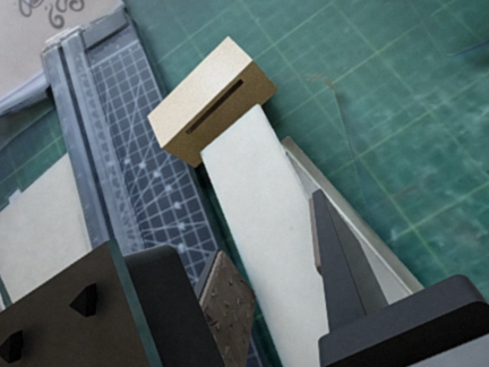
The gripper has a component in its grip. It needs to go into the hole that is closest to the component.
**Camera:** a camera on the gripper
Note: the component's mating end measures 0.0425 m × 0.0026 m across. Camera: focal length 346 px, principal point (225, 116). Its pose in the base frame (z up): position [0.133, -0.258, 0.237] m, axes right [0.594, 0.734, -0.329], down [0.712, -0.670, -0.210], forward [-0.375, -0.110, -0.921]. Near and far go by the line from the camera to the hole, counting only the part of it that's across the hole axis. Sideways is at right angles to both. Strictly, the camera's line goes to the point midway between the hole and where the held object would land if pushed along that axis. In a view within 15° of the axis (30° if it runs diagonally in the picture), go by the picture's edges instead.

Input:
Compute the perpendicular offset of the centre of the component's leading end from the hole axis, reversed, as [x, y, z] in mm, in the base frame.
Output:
[1.4, 0.0, -3.1]
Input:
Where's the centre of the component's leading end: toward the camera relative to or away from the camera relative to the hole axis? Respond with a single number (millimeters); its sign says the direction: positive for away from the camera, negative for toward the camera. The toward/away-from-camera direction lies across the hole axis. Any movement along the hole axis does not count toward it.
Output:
-3.3
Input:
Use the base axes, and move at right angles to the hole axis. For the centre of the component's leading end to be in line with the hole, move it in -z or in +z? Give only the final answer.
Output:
-z
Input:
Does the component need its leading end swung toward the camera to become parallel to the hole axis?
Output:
no
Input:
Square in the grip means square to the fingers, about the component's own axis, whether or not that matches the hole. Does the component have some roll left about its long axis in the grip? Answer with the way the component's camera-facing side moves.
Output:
yes
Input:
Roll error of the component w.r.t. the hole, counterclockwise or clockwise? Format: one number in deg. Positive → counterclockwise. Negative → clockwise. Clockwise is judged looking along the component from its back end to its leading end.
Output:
12
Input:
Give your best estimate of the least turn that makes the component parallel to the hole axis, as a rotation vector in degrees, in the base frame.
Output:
[-4, -10, 10]
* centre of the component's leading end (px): (227, 128)
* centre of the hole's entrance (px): (214, 107)
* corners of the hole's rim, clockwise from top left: (184, 131), (240, 78), (244, 82), (189, 135)
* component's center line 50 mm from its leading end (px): (269, 218)
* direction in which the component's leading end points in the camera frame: [-0.35, -0.75, 0.56]
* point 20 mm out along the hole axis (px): (228, 127)
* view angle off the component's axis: 58°
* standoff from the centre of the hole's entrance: 23.6 mm
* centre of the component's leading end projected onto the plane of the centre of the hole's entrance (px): (210, 104)
